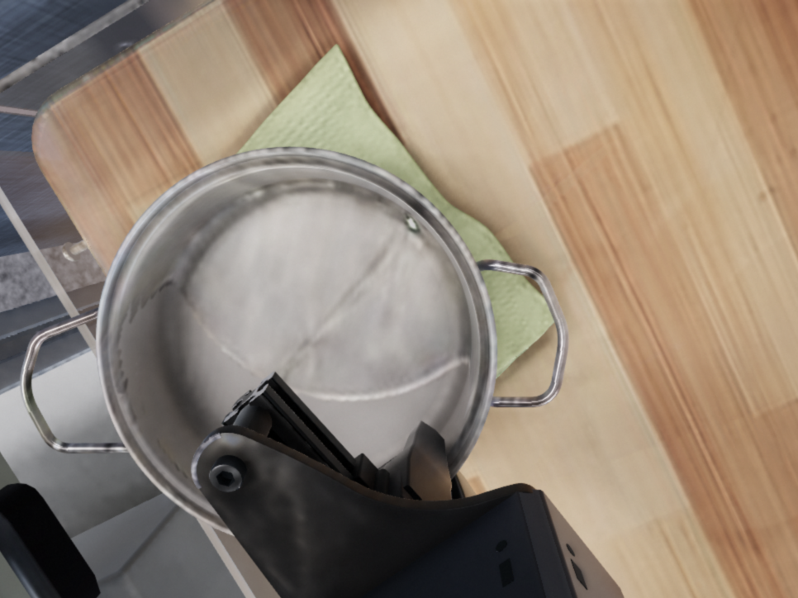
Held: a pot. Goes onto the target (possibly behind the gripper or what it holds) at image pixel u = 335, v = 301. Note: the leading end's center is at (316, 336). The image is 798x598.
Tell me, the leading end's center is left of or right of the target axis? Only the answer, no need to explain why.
Left
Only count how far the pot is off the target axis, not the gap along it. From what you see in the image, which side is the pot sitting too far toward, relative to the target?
The left
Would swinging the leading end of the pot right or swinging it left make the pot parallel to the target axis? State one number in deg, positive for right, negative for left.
+1
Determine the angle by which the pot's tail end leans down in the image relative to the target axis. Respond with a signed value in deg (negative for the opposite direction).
-5
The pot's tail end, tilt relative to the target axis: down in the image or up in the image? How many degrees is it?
5° up
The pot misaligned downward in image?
Yes
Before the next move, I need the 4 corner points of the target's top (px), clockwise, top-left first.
(333, 43), (581, 312), (334, 523), (100, 291)
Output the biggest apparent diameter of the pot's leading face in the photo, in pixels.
300
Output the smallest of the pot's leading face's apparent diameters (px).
291
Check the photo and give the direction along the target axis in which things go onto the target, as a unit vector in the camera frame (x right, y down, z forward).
[0.09, -0.21, 0.97]
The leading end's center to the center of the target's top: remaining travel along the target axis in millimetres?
Unclear when looking along the axis: roughly 6 to 28 mm. A look from the side would settle it.
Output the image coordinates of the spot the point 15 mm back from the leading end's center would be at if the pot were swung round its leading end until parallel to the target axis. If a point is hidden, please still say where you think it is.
(304, 349)
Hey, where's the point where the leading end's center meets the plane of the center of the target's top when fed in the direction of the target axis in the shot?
(332, 317)
